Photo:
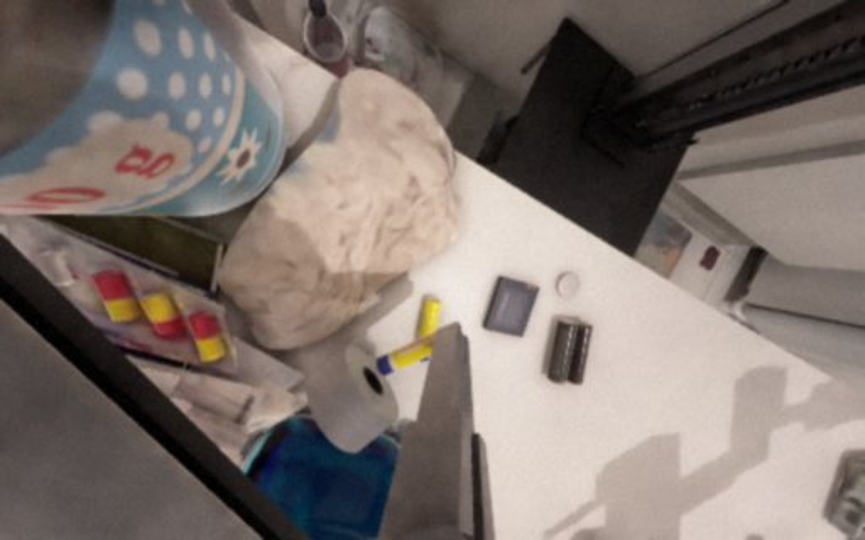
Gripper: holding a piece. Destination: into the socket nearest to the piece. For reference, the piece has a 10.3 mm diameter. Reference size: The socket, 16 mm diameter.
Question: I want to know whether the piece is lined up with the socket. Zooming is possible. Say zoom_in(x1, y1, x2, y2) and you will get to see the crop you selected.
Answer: zoom_in(330, 300, 500, 470)
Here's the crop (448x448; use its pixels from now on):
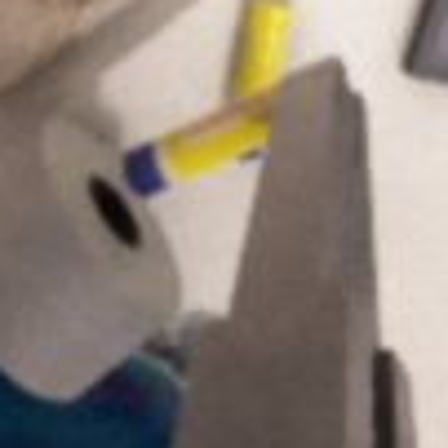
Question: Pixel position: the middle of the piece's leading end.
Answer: (129, 177)
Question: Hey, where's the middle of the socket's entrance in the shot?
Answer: (115, 211)
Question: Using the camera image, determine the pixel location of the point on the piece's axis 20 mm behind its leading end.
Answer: (213, 139)
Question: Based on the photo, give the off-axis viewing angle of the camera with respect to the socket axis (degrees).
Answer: 72
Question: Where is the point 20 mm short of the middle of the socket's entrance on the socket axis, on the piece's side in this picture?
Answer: (192, 150)
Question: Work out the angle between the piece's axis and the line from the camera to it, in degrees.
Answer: 64
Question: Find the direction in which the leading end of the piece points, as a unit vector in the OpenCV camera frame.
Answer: [-0.89, 0.44, 0.13]
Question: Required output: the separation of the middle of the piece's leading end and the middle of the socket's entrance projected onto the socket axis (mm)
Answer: 6.7
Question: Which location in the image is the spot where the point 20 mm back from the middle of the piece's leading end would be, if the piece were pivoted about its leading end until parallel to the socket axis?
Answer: (206, 117)
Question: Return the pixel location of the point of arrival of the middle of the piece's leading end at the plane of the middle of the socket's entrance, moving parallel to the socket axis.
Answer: (103, 198)
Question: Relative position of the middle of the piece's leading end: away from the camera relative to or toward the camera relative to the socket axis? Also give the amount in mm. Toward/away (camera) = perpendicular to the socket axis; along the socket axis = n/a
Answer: Hard to tell from this view: somewhere between 6.0 mm toward and 6.0 mm away. A closer look or another angle would help.
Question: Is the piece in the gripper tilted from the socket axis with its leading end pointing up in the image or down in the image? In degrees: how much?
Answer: 13° up
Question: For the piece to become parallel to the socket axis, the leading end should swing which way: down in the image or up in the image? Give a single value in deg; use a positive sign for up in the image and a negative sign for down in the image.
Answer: -13
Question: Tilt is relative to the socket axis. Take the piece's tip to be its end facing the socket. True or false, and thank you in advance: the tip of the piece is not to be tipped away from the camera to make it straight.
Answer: True
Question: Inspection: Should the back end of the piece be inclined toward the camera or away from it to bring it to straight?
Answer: The back end should be inclined 10° away from the camera.
